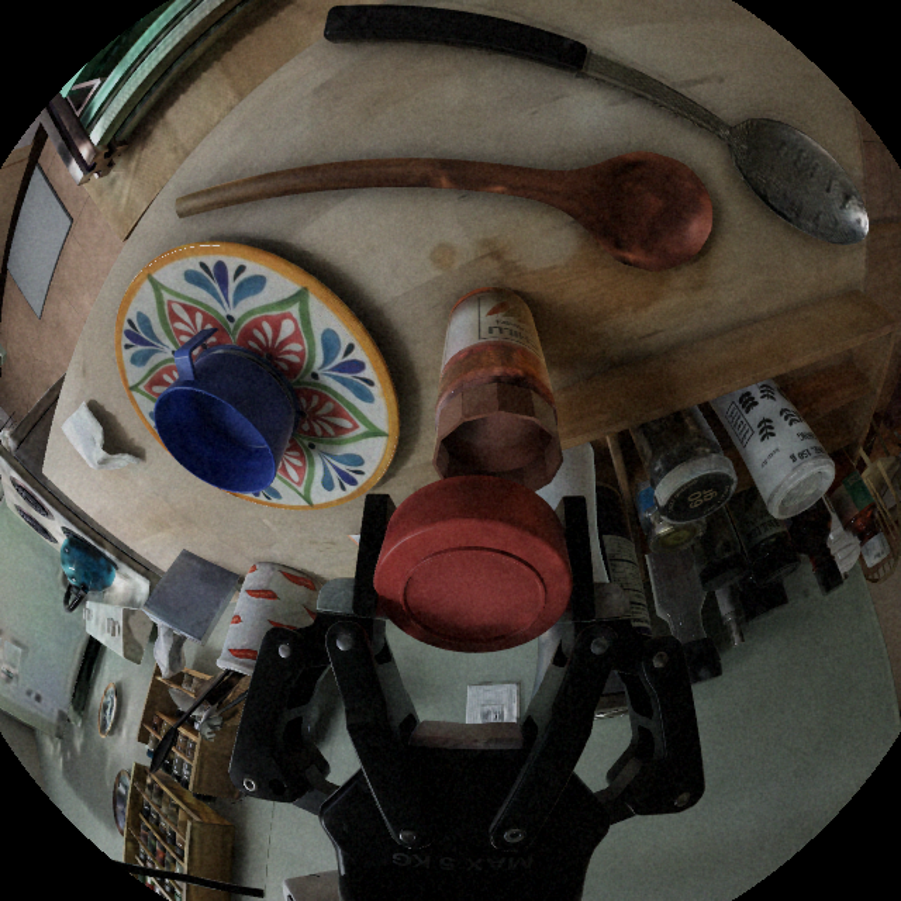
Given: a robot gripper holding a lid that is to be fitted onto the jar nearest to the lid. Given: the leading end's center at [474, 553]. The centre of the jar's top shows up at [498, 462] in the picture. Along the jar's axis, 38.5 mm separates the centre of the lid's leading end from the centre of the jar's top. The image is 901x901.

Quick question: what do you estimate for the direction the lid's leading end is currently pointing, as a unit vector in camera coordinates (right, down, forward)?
[0.08, -0.43, 0.90]
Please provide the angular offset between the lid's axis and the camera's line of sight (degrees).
42
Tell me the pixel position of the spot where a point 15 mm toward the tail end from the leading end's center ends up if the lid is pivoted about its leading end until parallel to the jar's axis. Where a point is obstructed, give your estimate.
[473, 598]
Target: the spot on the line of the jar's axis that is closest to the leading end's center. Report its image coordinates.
[501, 553]
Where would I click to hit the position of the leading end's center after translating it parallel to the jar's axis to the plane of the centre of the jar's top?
[476, 462]
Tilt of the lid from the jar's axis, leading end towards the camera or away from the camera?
Away
